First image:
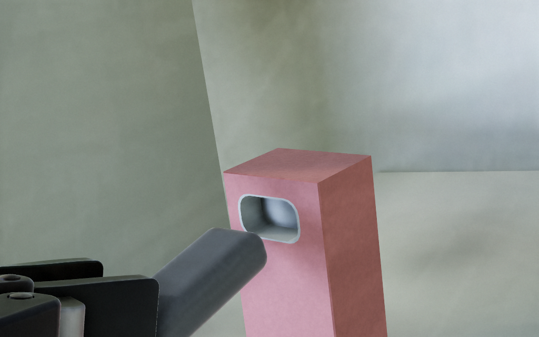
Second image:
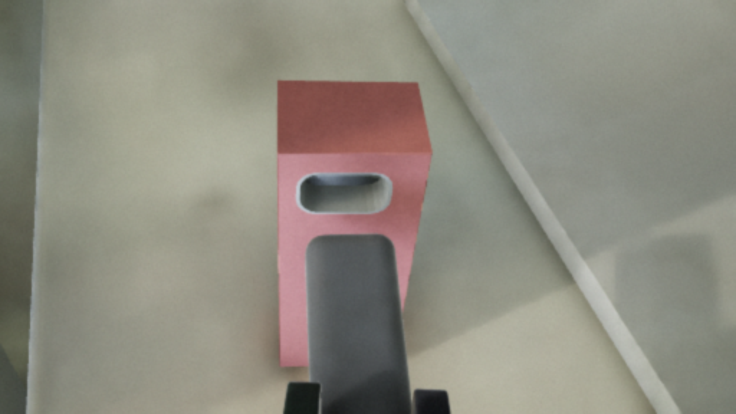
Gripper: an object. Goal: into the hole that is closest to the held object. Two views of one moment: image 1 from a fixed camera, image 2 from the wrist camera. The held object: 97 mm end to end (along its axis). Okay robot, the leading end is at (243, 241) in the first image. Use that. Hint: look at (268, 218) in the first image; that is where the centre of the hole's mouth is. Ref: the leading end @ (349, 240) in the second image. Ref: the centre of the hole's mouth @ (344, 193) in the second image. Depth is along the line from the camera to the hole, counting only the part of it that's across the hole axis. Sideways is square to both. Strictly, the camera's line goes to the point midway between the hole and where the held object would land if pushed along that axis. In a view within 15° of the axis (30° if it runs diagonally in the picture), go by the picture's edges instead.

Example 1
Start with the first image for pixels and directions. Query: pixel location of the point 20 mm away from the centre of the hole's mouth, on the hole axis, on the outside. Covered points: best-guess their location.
(230, 238)

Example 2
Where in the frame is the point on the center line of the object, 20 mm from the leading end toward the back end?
(205, 275)

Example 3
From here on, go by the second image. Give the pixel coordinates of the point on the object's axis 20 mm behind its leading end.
(353, 307)

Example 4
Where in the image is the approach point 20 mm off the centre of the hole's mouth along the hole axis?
(348, 247)

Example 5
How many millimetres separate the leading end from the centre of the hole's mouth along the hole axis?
15 mm

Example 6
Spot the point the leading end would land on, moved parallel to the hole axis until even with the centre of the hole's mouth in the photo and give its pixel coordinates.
(345, 201)

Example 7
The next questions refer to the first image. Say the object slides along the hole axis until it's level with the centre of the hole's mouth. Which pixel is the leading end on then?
(270, 227)

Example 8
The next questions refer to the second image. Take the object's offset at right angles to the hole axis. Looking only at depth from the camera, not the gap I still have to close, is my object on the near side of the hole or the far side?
It's on the far side.

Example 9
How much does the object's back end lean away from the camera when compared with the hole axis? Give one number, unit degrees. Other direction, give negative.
11

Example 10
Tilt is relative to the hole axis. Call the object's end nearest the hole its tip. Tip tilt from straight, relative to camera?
11° toward the camera.
